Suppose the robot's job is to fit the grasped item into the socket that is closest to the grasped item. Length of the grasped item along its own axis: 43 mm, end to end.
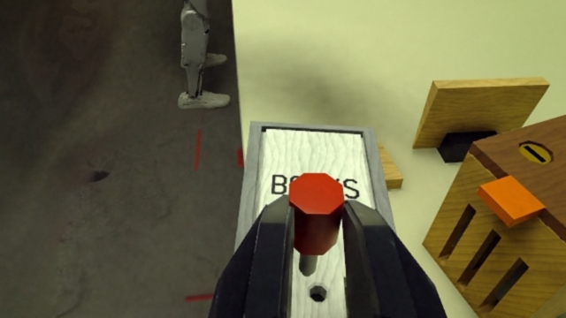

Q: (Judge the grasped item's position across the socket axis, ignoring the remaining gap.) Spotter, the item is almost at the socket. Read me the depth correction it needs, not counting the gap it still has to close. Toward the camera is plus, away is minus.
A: -10.4 mm
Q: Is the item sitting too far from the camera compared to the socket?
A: No
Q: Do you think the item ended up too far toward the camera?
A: Yes
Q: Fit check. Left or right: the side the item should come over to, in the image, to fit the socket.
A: Right
